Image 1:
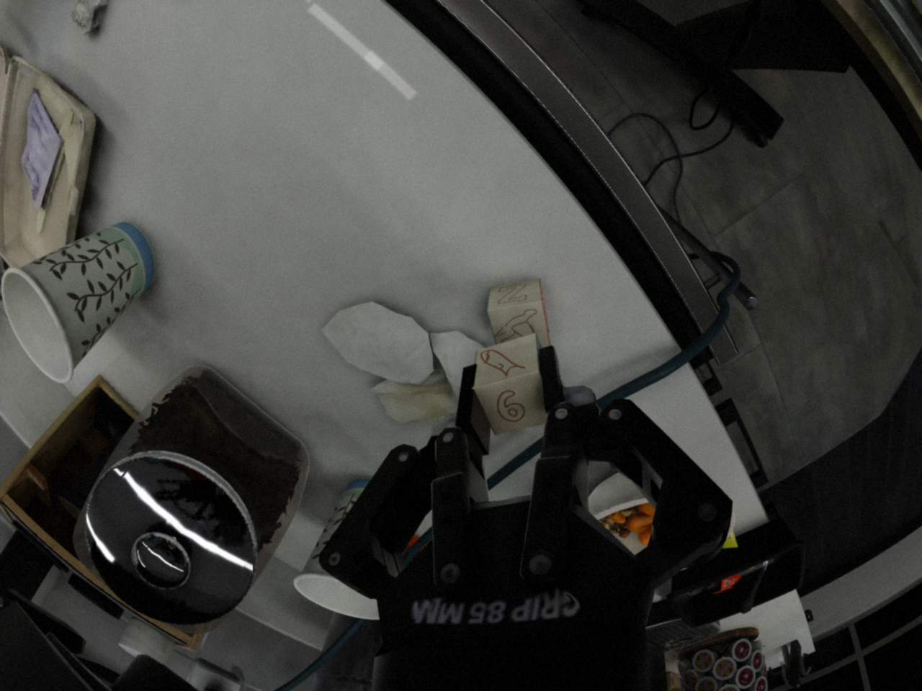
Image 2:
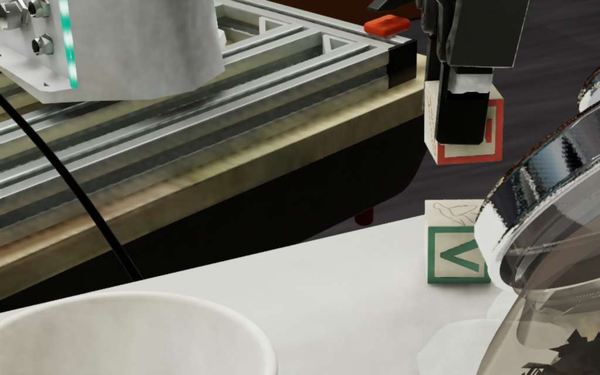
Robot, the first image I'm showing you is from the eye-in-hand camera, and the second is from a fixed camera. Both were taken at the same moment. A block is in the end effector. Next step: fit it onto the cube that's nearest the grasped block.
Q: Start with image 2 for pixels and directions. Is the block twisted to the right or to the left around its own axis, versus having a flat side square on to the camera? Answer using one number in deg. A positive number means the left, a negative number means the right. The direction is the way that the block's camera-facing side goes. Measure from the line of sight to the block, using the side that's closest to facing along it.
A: -12.8
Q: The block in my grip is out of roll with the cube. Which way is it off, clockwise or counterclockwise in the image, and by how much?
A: Counterclockwise, by 8.7°.
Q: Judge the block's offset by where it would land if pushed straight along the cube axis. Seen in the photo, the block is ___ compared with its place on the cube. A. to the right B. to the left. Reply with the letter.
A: A
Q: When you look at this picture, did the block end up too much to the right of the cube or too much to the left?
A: right
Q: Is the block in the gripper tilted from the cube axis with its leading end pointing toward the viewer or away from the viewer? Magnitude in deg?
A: toward, 0.6 degrees
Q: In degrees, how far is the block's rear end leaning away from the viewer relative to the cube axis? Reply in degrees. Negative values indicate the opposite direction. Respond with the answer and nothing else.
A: 0.6
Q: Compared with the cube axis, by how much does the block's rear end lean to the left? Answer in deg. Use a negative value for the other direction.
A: 0.0
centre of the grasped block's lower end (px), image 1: (516, 365)
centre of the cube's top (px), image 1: (519, 329)
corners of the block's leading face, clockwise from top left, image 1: (475, 350), (536, 332), (554, 379), (497, 395)
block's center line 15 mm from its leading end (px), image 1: (516, 384)
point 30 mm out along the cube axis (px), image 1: (519, 361)
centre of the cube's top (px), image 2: (458, 212)
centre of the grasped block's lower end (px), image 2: (462, 151)
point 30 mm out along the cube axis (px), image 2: (459, 152)
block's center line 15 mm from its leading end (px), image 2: (462, 120)
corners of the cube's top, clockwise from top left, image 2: (424, 199), (487, 198), (493, 225), (427, 226)
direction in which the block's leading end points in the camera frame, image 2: [0.02, 0.92, 0.38]
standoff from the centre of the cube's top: 31 mm
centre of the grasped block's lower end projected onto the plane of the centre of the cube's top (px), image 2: (461, 213)
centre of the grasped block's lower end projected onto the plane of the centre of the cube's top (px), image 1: (516, 331)
